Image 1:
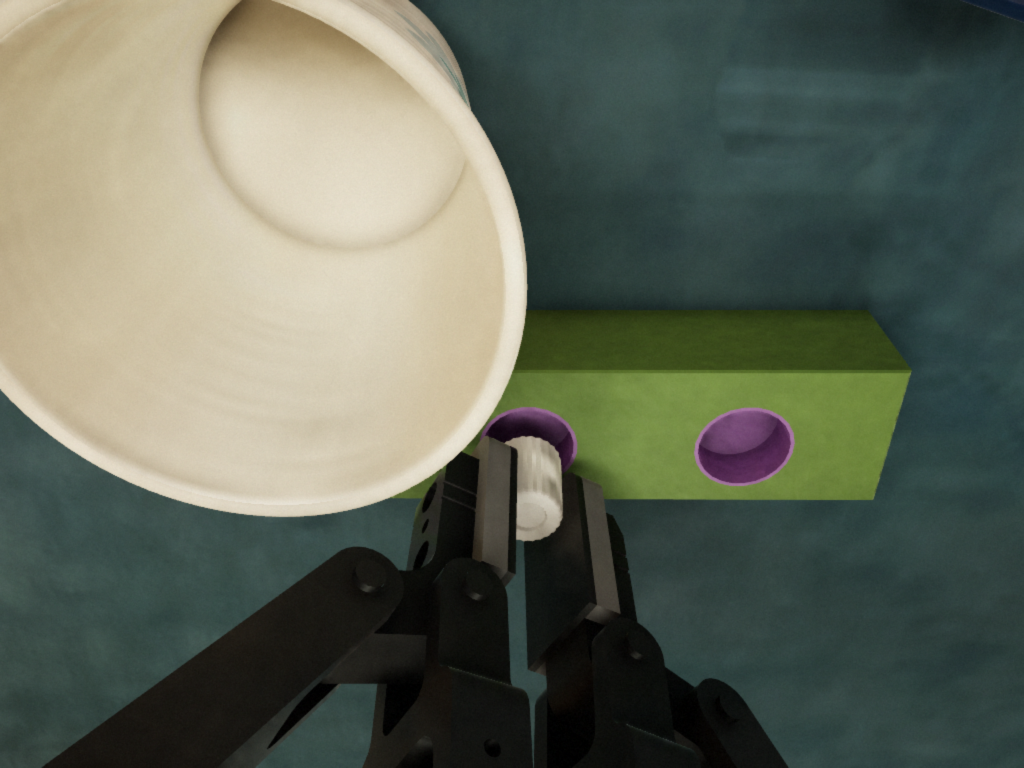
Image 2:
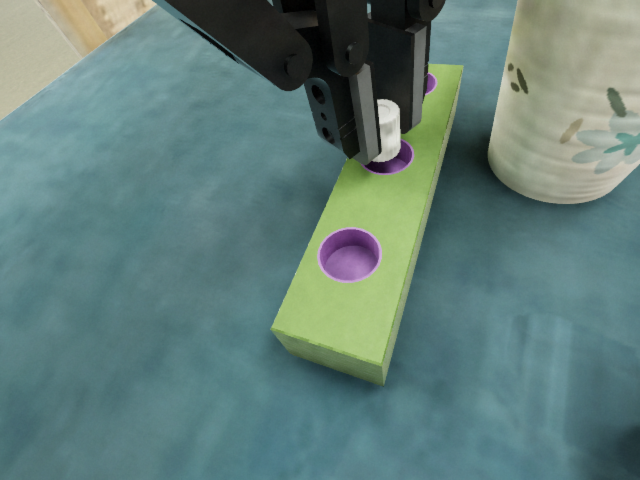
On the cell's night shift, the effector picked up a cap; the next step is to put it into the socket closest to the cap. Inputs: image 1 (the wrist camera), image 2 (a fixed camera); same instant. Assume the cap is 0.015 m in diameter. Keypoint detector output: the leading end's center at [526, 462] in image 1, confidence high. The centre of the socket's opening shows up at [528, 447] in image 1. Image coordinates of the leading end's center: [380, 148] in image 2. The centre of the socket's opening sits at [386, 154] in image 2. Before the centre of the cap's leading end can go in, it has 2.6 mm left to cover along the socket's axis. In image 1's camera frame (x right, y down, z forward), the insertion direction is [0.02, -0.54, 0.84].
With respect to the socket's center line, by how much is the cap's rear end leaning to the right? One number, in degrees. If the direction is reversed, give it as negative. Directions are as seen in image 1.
+1
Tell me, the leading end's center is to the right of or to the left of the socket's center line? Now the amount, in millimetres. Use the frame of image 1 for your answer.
0 mm
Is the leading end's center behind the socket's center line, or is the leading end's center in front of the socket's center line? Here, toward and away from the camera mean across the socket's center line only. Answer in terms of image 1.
Behind
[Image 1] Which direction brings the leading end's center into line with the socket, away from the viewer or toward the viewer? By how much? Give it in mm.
Toward, 2 mm
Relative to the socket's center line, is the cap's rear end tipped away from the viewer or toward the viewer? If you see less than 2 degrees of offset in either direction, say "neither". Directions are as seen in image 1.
neither
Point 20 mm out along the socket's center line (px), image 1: [528, 507]
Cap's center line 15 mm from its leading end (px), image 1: [527, 507]
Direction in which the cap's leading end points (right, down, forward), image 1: [0.00, -0.55, 0.84]
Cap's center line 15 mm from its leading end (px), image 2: [379, 117]
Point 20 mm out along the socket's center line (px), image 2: [385, 112]
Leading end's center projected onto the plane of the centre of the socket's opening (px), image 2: [381, 153]
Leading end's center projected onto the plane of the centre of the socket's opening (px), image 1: [526, 455]
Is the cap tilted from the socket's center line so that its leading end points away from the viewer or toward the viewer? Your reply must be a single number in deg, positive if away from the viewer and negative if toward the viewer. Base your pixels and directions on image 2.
+1
